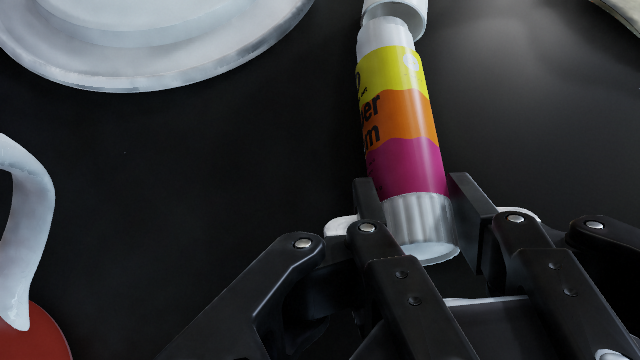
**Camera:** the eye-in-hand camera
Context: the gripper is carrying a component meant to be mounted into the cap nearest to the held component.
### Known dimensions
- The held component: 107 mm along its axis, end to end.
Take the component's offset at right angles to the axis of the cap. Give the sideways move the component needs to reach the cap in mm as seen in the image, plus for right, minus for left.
+4 mm
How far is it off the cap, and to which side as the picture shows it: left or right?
4 mm to the left
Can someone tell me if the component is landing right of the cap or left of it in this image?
It's landing left of it.
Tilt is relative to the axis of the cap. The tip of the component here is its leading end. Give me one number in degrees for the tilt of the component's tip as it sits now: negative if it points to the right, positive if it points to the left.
+13°
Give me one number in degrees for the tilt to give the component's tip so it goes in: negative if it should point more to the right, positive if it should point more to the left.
-13°
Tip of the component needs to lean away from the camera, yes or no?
No
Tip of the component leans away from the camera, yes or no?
Yes
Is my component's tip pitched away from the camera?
Yes.
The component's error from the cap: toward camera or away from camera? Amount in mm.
Away from camera, 3 mm.
